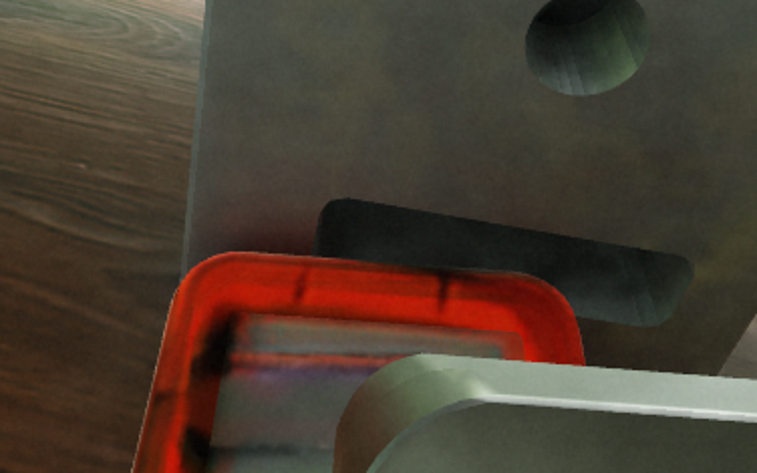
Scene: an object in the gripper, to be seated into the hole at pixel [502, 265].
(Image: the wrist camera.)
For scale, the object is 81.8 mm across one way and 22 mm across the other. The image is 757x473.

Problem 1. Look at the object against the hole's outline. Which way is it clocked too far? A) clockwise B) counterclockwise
B

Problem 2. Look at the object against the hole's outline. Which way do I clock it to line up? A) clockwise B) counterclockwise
A

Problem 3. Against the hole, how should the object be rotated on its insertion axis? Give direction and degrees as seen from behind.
Clockwise 6°

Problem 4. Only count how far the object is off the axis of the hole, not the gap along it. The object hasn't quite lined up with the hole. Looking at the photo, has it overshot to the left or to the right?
It has overshot to the left.

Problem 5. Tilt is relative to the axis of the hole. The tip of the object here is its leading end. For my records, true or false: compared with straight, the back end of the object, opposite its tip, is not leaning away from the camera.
False

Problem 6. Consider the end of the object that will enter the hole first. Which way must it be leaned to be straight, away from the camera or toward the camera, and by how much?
Away from the camera, 9°
